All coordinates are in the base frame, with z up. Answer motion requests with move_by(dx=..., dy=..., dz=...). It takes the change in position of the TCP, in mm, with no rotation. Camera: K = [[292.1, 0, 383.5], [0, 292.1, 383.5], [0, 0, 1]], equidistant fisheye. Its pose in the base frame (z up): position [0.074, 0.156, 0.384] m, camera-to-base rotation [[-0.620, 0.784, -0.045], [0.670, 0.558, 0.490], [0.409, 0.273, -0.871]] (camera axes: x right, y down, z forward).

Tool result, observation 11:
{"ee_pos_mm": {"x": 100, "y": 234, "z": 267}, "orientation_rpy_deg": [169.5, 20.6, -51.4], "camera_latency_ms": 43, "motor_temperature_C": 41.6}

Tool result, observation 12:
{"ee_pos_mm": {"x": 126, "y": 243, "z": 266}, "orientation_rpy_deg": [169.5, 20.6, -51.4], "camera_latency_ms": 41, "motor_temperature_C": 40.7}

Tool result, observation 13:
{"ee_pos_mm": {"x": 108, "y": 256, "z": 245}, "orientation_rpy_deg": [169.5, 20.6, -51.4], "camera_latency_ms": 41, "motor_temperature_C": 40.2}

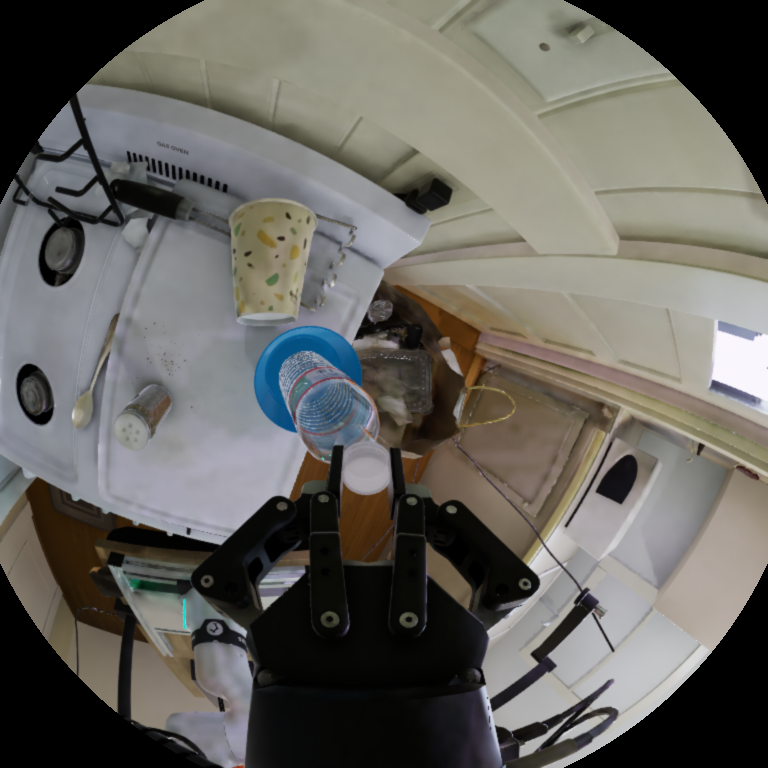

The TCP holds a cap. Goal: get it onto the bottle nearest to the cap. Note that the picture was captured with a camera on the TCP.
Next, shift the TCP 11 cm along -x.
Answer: move_by(dx=-110, dy=0, dz=0)
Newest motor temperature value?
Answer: 40.2 C
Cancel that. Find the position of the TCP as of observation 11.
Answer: {"x": 100, "y": 234, "z": 267}
